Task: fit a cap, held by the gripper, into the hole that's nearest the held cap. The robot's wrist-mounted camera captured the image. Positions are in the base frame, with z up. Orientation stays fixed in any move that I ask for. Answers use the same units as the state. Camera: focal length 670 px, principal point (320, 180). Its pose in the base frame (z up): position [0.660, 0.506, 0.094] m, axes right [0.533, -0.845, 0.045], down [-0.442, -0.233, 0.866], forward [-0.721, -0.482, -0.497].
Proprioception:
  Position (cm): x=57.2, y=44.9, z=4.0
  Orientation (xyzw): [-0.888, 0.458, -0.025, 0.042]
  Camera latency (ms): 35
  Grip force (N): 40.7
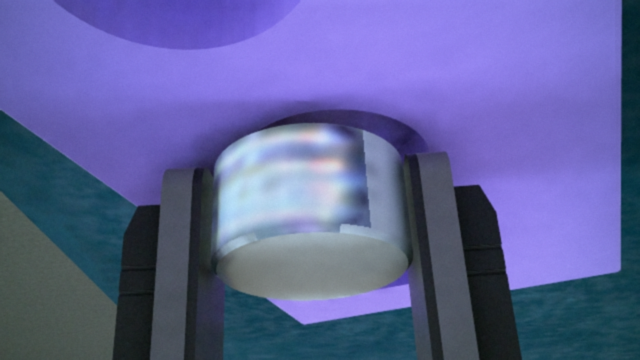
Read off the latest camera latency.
35 ms
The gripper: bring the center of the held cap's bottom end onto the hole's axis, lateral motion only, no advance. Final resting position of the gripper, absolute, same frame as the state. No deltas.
x=57.1, y=44.3, z=4.0
